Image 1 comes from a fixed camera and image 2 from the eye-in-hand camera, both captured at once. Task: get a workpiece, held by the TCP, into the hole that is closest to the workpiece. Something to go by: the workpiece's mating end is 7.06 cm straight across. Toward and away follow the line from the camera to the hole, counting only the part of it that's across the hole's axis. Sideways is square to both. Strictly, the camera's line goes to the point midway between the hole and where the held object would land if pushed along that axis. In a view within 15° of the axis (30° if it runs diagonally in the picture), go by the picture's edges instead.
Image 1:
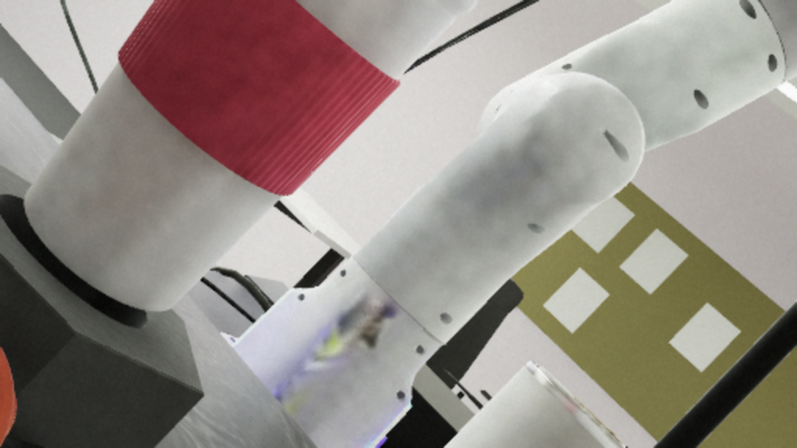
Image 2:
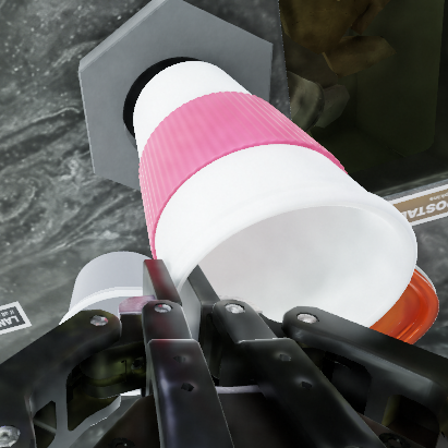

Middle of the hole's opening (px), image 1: [74, 260]
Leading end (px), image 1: [100, 251]
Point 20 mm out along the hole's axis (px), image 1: [111, 222]
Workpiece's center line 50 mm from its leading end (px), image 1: [184, 151]
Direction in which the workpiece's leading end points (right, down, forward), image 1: [-0.66, 0.74, 0.16]
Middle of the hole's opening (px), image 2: [176, 114]
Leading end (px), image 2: [184, 113]
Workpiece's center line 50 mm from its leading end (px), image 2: [205, 151]
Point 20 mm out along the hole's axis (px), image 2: [181, 123]
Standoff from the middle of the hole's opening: 9.2 mm
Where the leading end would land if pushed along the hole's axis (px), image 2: [182, 109]
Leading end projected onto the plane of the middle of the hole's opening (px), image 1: [83, 269]
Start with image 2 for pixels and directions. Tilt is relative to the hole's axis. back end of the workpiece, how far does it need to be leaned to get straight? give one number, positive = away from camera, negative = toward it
-9°
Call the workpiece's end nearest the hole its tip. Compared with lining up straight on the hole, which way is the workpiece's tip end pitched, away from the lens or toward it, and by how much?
Toward the lens, 9°
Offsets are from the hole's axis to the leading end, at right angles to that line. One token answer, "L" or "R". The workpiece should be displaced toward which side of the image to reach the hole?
L
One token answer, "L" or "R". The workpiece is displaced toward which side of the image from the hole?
R
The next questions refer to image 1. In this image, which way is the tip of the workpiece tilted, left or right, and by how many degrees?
Right, 4 degrees
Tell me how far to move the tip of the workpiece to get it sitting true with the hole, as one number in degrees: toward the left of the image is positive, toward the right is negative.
4°
